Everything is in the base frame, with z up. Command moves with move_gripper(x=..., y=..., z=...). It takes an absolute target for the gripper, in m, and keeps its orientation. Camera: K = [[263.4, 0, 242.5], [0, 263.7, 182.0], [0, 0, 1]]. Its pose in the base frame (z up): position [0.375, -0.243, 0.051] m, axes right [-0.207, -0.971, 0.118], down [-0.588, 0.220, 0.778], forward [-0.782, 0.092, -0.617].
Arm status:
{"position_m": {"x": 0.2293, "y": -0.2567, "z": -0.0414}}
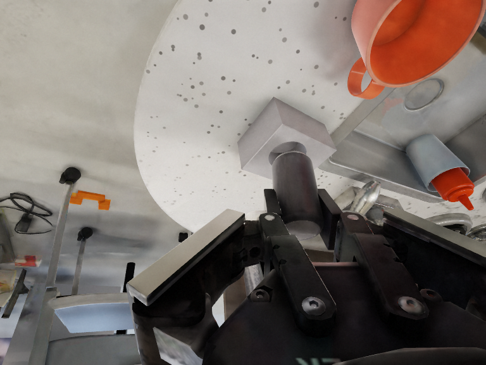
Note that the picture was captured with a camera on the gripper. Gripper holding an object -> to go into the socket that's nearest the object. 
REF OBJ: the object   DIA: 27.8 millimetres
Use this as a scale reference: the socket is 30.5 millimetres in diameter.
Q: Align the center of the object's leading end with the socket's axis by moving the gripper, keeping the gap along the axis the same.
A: move_gripper(x=0.2143, y=-0.2575, z=-0.0414)

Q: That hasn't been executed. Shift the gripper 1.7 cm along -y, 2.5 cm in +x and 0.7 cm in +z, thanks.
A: move_gripper(x=0.2543, y=-0.2737, z=-0.0344)
